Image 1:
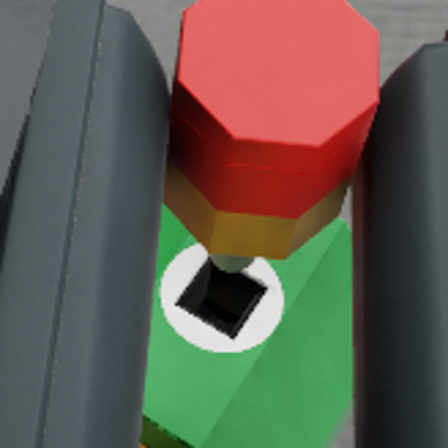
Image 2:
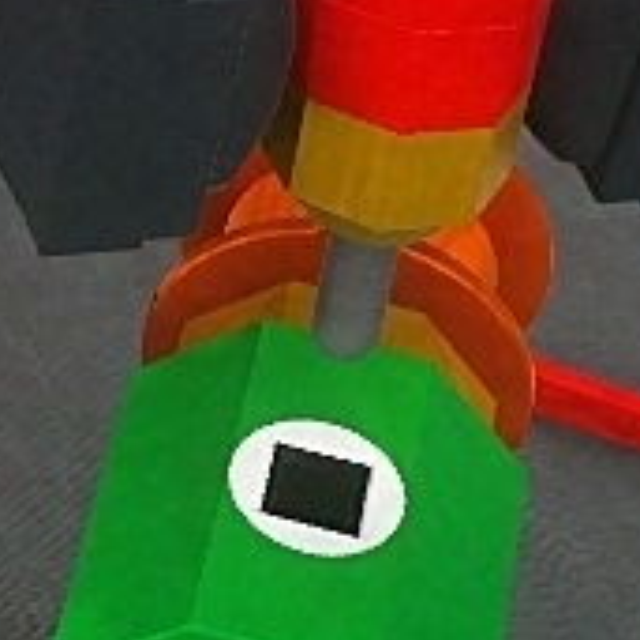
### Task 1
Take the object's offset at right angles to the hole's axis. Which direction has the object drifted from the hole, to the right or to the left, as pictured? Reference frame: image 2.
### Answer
It has drifted to the left.
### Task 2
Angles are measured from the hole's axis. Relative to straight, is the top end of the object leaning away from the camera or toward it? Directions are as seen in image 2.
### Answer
It leans 7 degrees away from the camera.
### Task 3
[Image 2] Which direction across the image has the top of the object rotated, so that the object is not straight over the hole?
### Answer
Left
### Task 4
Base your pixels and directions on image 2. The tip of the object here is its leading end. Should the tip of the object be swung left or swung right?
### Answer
It should be swung left.
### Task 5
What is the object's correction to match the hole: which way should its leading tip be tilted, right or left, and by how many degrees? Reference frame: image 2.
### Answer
Left, 3 degrees
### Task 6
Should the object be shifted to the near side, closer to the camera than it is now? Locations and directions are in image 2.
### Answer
Yes
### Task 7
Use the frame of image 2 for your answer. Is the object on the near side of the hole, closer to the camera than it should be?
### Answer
No
